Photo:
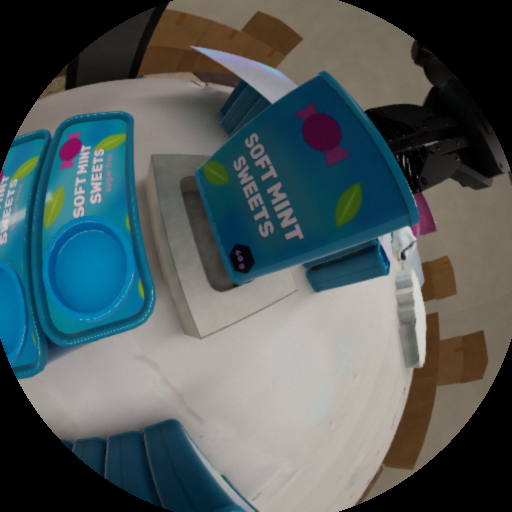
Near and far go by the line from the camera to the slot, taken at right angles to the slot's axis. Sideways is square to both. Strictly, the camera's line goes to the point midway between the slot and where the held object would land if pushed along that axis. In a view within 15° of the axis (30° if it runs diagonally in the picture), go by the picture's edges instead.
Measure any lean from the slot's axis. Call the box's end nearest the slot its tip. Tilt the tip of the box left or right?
Right
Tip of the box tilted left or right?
Left
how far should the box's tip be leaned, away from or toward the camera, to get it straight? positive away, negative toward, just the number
+10°
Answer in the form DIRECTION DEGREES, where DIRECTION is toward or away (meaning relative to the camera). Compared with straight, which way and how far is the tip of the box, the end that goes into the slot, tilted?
toward 10
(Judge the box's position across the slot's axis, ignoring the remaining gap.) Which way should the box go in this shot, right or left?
It should go left.
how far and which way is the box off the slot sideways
3.5 mm right
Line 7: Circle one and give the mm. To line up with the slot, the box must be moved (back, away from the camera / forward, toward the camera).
Forward, toward the camera, 3.0 mm
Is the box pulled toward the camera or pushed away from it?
pushed
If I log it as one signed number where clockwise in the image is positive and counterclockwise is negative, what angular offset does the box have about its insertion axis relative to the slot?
-3°
